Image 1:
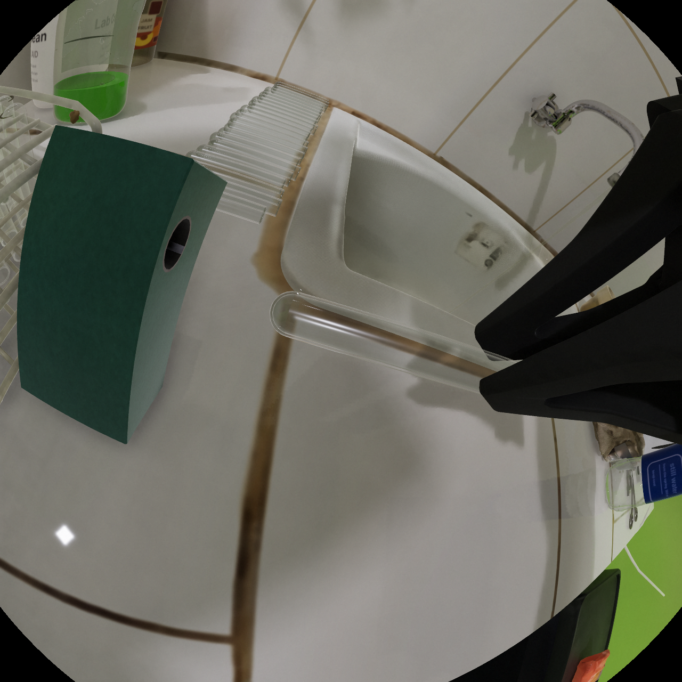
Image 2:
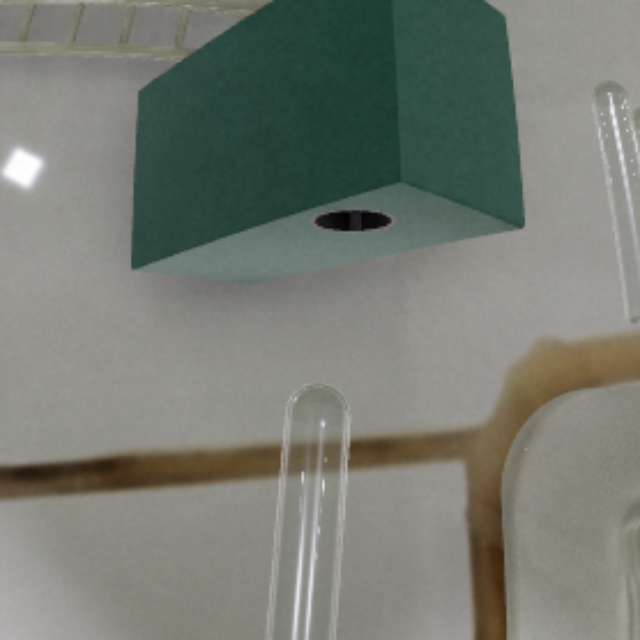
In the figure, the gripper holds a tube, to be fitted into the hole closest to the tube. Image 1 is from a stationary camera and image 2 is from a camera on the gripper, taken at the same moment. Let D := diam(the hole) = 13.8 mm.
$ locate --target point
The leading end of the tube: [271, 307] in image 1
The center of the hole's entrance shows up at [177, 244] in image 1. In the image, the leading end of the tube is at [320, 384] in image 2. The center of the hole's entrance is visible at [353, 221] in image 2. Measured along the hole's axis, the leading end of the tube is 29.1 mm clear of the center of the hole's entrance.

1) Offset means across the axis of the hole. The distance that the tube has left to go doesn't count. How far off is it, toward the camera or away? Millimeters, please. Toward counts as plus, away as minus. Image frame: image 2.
-1.5 mm

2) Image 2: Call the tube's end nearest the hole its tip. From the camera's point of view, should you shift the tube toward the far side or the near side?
The near side

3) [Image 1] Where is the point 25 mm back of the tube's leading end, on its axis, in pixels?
[369, 337]

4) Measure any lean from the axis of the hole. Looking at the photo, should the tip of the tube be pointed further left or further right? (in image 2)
It should be pointed further left.

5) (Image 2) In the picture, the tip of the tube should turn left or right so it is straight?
left

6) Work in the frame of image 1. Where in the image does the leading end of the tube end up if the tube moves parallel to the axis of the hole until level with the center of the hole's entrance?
[166, 266]

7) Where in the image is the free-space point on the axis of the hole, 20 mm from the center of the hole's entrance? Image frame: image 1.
[247, 271]

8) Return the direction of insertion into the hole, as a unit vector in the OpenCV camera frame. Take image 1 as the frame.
[-0.89, -0.35, -0.30]

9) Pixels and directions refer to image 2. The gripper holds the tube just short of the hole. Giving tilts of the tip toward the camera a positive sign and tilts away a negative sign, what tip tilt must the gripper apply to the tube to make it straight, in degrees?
+18°

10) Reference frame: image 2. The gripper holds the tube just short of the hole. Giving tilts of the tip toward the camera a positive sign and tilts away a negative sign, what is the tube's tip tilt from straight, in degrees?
-18°

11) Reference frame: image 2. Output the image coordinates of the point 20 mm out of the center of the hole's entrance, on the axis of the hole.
[355, 332]

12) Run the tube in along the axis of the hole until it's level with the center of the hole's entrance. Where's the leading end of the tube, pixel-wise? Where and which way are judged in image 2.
[318, 224]
